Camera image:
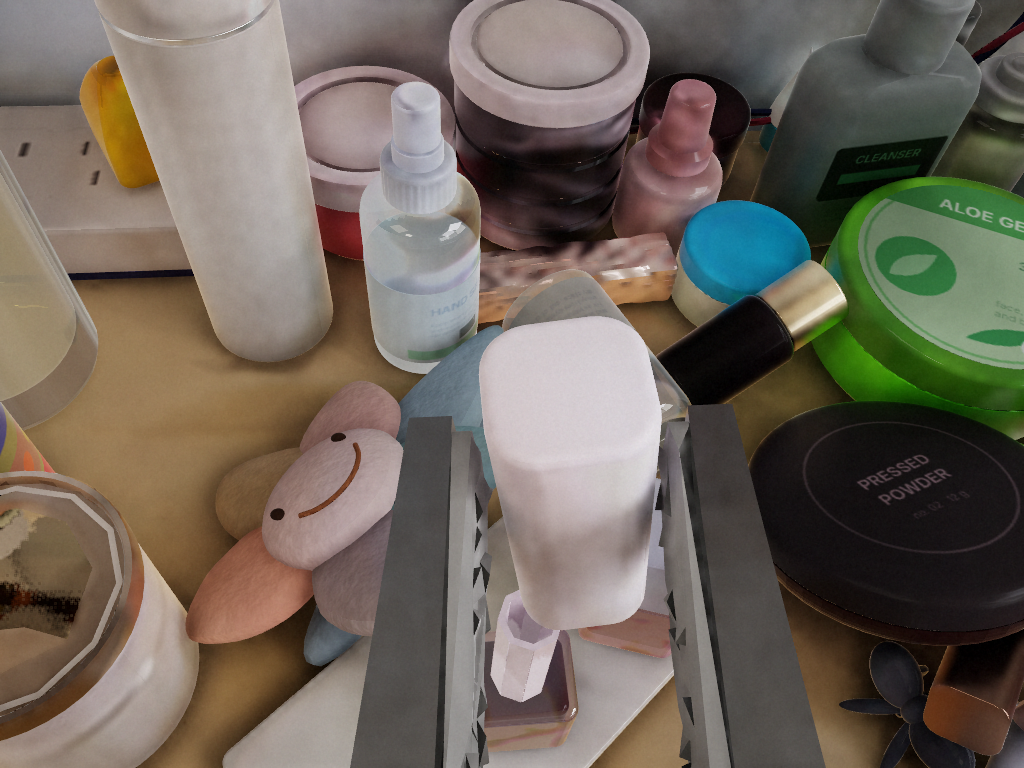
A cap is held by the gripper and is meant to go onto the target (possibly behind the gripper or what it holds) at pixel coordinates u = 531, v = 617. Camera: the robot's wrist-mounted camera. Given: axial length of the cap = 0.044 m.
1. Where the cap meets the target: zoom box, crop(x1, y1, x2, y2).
crop(370, 188, 950, 768)
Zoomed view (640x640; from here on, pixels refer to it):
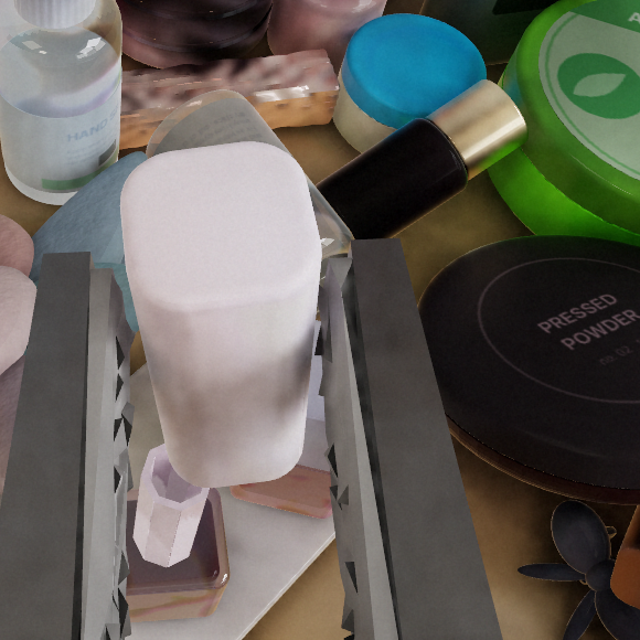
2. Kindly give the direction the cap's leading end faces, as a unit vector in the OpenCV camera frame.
[0.09, 0.56, 0.82]
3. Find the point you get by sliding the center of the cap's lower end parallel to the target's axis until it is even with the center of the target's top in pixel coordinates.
(183, 579)
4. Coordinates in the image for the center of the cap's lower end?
(231, 420)
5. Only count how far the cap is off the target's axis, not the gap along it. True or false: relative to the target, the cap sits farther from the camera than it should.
False
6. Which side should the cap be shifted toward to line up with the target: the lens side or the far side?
the far side
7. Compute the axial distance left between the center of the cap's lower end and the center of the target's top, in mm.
73.1
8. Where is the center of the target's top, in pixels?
(177, 474)
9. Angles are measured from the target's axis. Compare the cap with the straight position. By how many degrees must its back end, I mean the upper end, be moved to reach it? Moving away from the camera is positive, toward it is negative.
+3°
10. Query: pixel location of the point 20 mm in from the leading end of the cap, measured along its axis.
(226, 344)
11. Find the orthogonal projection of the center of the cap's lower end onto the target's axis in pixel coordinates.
(218, 279)
